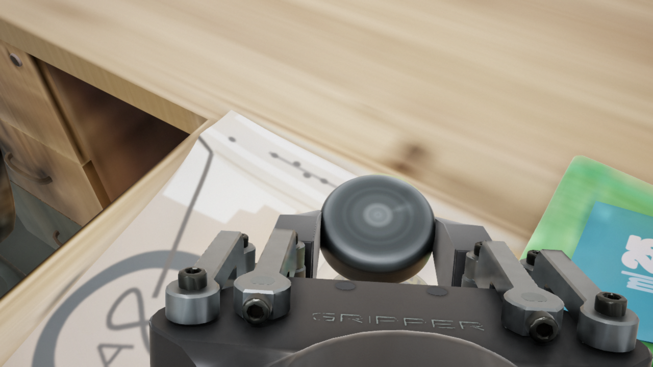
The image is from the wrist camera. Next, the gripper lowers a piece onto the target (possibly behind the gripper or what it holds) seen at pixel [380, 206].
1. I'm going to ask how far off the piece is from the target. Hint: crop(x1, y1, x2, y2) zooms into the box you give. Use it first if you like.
crop(230, 37, 560, 367)
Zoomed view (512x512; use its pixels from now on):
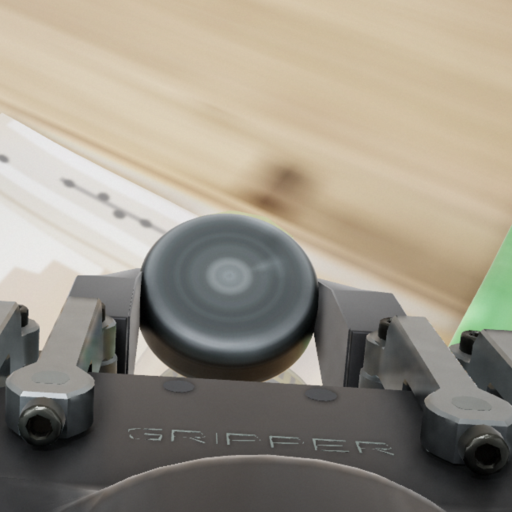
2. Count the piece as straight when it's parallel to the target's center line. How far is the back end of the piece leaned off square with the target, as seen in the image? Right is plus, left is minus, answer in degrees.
3°
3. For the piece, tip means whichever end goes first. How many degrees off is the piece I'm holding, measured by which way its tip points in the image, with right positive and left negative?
-3°
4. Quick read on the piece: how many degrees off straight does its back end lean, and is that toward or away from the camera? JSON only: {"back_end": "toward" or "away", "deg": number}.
{"back_end": "toward", "deg": 3}
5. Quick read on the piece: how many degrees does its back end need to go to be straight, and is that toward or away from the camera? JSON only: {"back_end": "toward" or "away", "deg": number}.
{"back_end": "away", "deg": 3}
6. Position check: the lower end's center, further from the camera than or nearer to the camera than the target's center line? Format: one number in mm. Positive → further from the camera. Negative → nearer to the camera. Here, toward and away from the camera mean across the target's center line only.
-21.8
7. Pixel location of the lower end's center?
(225, 310)
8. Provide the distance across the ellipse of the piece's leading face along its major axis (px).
179
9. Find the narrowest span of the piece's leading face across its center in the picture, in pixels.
148
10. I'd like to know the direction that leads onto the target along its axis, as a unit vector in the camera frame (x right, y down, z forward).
[0.05, 0.67, 0.74]
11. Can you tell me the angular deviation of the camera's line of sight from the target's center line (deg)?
40
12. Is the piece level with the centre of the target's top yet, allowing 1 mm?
no
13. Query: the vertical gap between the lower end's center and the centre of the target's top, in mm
8.9
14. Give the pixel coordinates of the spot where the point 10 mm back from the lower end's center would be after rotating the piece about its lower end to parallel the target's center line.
(225, 283)
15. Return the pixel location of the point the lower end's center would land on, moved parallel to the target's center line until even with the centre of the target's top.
(225, 332)
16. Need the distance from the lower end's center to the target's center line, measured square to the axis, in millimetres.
21.8
